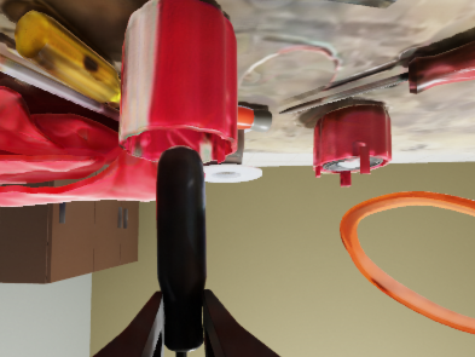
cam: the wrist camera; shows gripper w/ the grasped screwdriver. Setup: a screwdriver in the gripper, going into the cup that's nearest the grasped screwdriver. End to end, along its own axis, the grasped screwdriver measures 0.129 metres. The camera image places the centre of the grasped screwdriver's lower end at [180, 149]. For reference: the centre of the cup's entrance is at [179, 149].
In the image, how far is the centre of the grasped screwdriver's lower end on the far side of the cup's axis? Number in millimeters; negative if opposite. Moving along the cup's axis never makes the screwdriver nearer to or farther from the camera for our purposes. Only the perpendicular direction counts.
-2.3
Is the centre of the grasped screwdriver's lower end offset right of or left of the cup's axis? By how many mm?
Right, 0.3 mm
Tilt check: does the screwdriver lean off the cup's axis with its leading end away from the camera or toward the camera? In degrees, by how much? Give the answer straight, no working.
Away, 0.8 deg
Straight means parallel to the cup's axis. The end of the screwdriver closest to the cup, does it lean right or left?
It leans left.
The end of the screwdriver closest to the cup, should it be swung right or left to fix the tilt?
It should be swung right.
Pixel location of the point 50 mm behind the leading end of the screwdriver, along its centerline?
[182, 268]
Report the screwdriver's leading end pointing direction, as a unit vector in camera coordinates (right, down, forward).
[-0.03, -1.00, 0.07]
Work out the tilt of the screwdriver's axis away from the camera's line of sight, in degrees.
71.3 deg
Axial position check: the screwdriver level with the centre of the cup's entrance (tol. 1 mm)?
Yes
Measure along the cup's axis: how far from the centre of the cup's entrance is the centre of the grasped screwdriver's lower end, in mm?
0.8 mm
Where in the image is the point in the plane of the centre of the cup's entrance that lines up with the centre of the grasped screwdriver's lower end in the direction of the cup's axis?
[180, 147]
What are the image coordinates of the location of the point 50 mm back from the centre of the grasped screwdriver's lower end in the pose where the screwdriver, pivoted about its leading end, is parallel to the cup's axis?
[179, 267]
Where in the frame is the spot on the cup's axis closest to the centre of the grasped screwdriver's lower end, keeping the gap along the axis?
[179, 150]
